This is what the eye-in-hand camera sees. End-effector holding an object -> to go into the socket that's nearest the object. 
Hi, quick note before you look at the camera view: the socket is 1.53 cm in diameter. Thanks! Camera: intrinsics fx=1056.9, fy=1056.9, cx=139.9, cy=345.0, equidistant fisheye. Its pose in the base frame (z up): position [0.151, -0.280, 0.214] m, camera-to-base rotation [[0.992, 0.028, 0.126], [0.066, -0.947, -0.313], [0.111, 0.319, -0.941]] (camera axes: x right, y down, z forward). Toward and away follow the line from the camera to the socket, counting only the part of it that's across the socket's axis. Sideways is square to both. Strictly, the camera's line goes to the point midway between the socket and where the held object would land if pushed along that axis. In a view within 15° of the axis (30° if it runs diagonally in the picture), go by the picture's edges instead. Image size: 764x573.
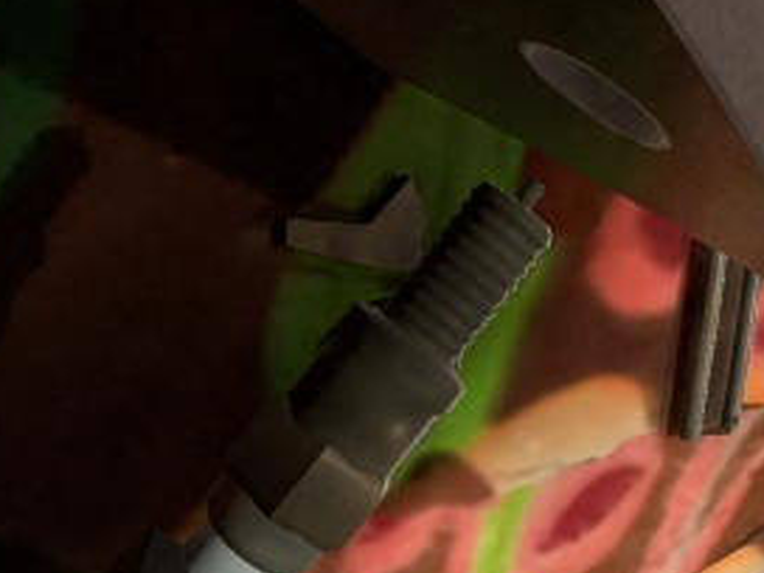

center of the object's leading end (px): (537, 182)
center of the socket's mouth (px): (595, 96)
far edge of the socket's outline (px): (586, 110)
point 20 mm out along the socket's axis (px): (479, 270)
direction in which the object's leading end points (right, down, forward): [0.58, -0.78, -0.22]
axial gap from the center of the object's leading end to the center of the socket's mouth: 9 mm
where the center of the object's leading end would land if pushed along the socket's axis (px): (588, 103)
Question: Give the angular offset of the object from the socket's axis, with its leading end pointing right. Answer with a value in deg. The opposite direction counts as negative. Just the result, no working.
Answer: 3
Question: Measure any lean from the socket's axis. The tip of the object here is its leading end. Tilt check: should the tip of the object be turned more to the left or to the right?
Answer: left
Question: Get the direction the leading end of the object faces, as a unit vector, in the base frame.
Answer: [0.53, 0.85, 0.02]
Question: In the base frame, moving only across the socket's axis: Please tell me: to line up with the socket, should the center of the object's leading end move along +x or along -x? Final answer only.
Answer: -x
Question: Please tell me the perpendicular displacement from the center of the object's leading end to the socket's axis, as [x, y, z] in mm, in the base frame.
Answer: [-1.7, 1.0, 4.0]
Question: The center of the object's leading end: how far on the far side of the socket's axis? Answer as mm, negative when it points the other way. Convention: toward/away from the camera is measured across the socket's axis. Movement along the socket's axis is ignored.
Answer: 4
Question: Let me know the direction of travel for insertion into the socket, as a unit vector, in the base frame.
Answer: [0.49, 0.87, 0.00]
